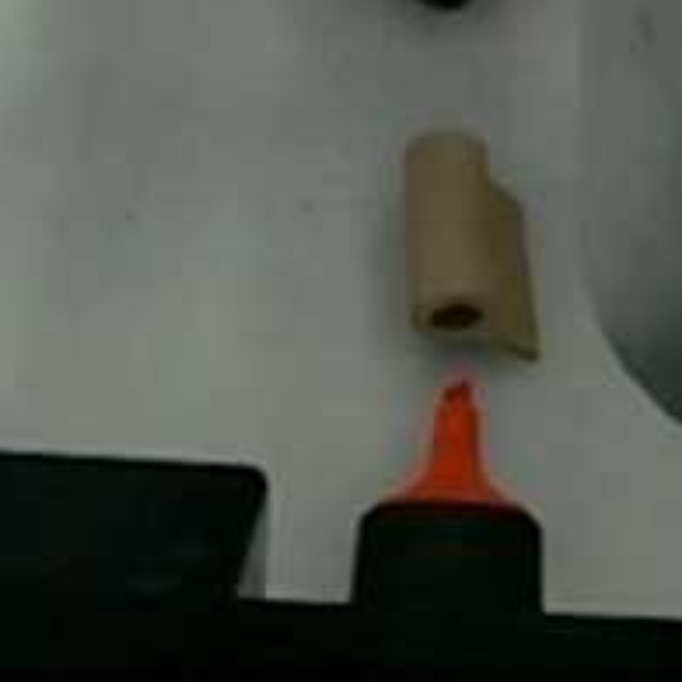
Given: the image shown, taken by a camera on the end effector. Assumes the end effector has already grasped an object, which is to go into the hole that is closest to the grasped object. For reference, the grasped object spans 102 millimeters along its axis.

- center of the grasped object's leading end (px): (459, 381)
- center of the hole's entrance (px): (455, 317)
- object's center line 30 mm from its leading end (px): (450, 548)
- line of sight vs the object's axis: 51°
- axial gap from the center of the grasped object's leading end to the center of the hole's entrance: 11 mm
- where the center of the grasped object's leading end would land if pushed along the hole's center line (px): (455, 322)
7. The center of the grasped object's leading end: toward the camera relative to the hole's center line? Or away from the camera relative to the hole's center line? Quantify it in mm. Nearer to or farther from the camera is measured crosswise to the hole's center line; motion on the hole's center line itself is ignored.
away, 2 mm
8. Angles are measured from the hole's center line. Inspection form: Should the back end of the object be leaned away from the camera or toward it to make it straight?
The back end should be leaned 14° away from the camera.
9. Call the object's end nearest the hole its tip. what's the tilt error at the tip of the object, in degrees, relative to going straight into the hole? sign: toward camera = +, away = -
-14°
